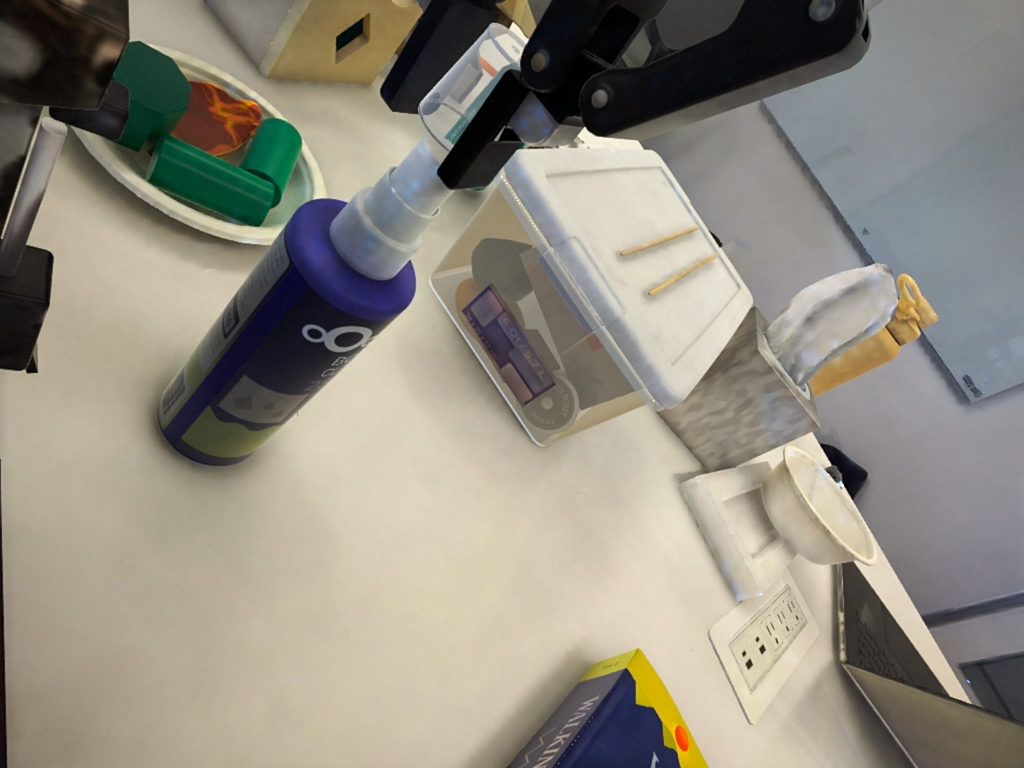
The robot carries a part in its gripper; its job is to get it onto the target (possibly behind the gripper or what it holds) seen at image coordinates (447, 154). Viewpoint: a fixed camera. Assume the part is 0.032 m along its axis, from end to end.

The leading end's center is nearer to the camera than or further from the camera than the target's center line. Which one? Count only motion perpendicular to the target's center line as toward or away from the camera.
Further
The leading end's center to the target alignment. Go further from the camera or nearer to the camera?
Nearer
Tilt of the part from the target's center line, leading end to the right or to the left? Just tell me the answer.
Right
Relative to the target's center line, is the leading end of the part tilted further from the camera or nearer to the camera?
Further
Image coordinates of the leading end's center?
(453, 132)
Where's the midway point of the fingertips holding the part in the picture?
(432, 143)
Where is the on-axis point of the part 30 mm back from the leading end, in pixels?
(513, 53)
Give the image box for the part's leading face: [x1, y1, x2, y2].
[418, 100, 486, 165]
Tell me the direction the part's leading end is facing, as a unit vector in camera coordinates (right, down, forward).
[-0.62, 0.48, 0.62]
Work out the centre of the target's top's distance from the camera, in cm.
19.6 cm
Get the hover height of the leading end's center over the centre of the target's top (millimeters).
3.5 mm
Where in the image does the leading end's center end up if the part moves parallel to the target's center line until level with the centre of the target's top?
(446, 140)
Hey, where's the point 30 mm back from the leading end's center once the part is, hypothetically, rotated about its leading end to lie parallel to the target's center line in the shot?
(518, 57)
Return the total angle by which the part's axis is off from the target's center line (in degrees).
4.7 degrees
